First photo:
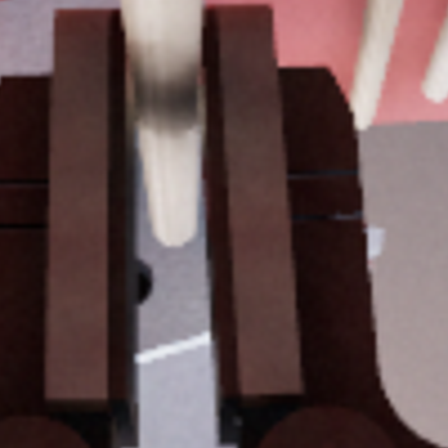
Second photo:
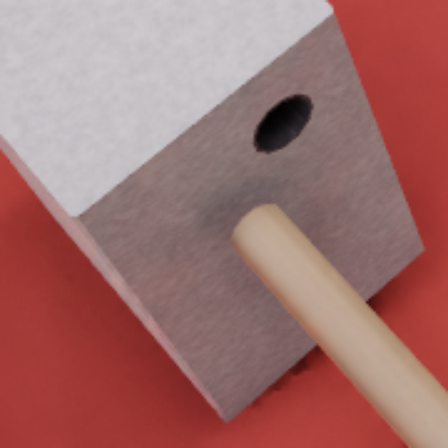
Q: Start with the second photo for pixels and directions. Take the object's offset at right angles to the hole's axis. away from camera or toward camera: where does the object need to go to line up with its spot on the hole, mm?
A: toward camera, 4.4 mm

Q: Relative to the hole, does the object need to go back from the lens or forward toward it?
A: Forward toward the lens, 4.4 mm.

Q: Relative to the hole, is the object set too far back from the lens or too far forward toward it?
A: Too far back from the lens, 4.4 mm.

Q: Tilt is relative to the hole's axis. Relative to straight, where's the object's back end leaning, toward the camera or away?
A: It's leaning away from the camera.

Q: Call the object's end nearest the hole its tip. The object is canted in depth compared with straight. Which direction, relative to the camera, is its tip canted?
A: Toward the camera

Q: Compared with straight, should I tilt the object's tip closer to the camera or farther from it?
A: Farther from the camera.

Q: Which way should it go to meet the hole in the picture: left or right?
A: Right

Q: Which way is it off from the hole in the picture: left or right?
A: Left

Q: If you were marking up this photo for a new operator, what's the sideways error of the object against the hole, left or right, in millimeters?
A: Left, 10.1 mm
